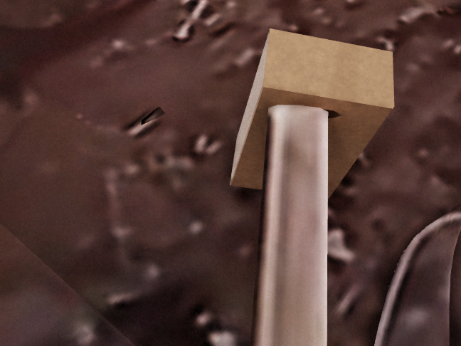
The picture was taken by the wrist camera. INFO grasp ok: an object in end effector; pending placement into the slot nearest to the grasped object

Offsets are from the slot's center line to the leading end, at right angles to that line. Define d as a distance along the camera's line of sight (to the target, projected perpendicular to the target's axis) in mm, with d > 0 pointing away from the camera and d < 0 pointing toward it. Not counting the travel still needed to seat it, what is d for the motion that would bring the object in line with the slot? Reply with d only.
2
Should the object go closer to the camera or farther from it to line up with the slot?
Farther
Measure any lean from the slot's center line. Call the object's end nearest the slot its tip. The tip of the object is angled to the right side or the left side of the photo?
It is angled to the left side.
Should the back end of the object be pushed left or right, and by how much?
Left, 2°
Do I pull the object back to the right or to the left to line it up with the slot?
right
